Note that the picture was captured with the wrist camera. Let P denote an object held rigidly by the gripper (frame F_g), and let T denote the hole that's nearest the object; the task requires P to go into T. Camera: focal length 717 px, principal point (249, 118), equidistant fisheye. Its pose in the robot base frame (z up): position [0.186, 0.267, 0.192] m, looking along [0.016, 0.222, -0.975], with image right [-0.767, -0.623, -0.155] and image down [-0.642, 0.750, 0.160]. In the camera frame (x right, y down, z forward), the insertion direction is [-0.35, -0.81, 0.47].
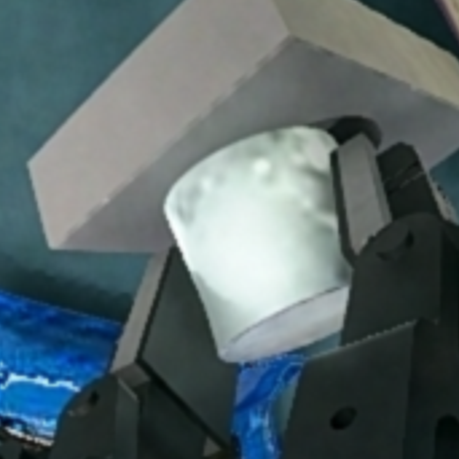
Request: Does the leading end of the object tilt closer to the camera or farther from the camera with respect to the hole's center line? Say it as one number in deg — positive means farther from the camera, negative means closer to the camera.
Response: 1
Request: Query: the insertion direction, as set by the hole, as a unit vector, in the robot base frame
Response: [0.80, -0.28, -0.53]
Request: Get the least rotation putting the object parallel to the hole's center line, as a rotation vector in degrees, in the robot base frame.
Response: [-1, -1, 0]
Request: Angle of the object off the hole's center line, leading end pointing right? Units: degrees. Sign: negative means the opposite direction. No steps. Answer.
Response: 0
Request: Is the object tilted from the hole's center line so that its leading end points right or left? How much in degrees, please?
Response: 0°
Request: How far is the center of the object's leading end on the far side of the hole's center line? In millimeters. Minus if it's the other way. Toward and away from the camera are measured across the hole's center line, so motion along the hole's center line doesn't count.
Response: -5.8
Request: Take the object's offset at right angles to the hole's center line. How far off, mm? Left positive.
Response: 9.1 mm
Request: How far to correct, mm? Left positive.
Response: -9.1 mm
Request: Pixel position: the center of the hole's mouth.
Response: (299, 170)
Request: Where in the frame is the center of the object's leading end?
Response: (251, 179)
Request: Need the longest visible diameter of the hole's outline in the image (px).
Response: 184 px
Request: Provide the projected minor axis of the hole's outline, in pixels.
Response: 71 px
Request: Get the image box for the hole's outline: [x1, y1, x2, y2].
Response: [212, 116, 382, 216]
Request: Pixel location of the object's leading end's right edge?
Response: (335, 142)
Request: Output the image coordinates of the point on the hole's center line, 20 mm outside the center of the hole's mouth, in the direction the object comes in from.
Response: (340, 260)
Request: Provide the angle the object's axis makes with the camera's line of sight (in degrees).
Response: 66°
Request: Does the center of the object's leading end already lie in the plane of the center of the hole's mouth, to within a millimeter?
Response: yes
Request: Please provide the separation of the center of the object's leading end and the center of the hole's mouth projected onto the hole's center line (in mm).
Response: 0.3 mm
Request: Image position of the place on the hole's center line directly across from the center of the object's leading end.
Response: (300, 171)
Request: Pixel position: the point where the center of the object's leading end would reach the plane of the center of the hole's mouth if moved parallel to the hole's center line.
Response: (251, 178)
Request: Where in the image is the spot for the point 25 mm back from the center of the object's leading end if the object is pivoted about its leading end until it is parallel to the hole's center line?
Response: (302, 300)
